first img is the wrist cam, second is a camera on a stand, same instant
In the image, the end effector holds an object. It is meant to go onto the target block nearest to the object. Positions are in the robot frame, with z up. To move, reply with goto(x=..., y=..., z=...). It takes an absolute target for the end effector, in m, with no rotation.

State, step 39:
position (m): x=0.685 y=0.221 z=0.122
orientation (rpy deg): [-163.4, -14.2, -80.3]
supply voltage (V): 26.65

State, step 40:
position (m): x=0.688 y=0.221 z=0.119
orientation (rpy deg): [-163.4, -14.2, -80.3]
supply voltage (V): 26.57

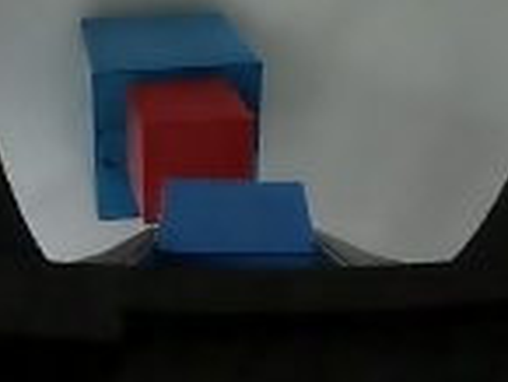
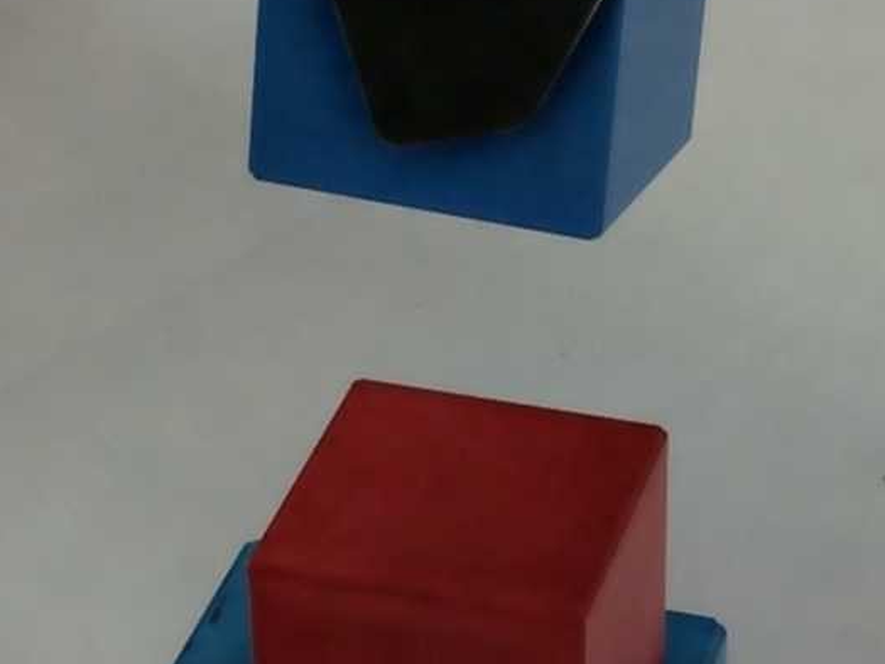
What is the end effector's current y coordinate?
0.221

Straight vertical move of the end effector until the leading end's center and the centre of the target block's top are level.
goto(x=0.688, y=0.221, z=0.085)

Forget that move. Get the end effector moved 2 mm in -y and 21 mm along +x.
goto(x=0.709, y=0.219, z=0.119)

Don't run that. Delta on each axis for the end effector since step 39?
x=0.003 y=0.000 z=-0.003
